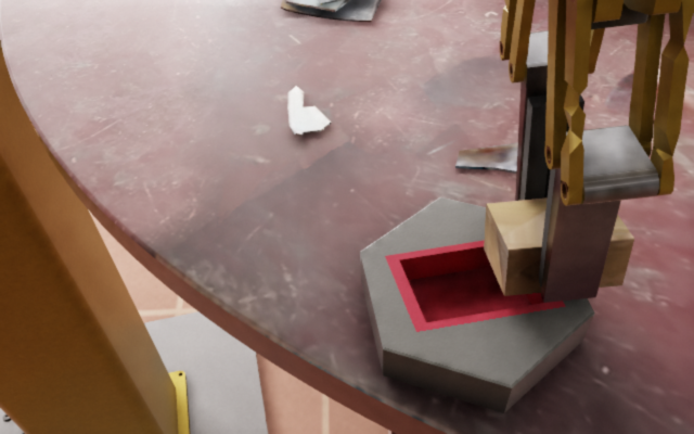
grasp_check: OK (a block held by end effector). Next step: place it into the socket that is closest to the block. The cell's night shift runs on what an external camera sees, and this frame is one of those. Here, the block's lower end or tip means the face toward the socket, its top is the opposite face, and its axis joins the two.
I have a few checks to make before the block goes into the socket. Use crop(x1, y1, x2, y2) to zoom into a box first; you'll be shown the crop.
crop(264, 4, 694, 434)
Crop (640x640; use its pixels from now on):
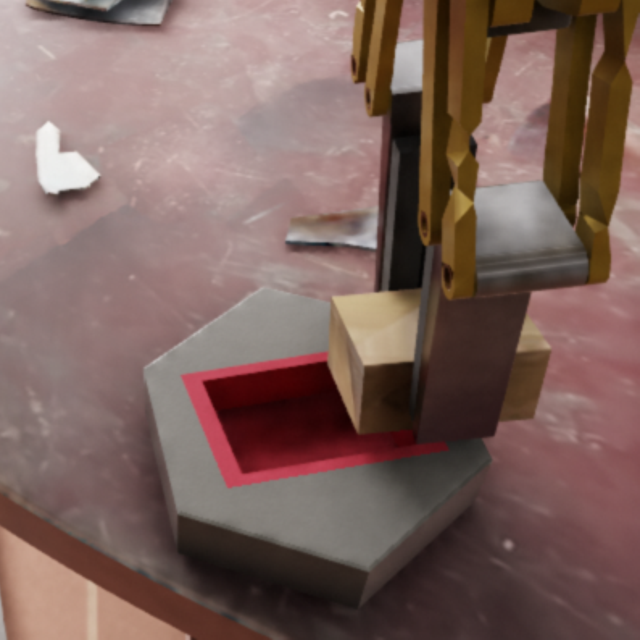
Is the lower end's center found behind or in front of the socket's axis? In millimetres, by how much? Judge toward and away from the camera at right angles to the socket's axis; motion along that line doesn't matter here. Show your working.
Lower end at (425,391), socket at (309,411)
Gap along the axis ≈ 6.5 mm
Pushed straight in, it lands at (421,404)
Its miss has a component of 34.1 px away from the viewer
Scale that way ≈ 2.58 px/mm
Offset = 34.1 / 2.58 = 13.2 mm
Answer: 13.2 mm behind
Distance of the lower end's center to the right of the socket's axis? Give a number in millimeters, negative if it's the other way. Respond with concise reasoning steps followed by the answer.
Lower end at (425,391), socket at (309,411)
Gap along the axis ≈ 6.5 mm
Pushed straight in, it lands at (421,404)
Its miss has a component of 107.2 px to the right
Scale that way ≈ 3.38 px/mm
Offset = 107.2 / 3.38 = 31.7 mm
Answer: 31.7
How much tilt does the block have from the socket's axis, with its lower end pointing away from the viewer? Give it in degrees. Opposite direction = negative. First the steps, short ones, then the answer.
If it were straight, the block would be seen about 40° from end-on
It's seen about 44° from end-on
Its top leans 44 - 40 = 4° away from the viewer, so its lower end points toward the viewer
Answer: -4
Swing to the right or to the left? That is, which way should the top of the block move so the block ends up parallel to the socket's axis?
Right
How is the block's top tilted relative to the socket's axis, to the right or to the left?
Left
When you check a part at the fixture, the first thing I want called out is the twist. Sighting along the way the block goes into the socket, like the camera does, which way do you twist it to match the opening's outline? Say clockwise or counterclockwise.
counterclockwise
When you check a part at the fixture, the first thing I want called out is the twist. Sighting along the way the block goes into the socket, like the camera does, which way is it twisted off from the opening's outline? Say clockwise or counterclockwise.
clockwise
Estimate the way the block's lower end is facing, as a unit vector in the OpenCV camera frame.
[0.10, 0.74, 0.66]
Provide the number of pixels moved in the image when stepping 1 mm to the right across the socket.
3.3
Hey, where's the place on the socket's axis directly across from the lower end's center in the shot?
(312,398)
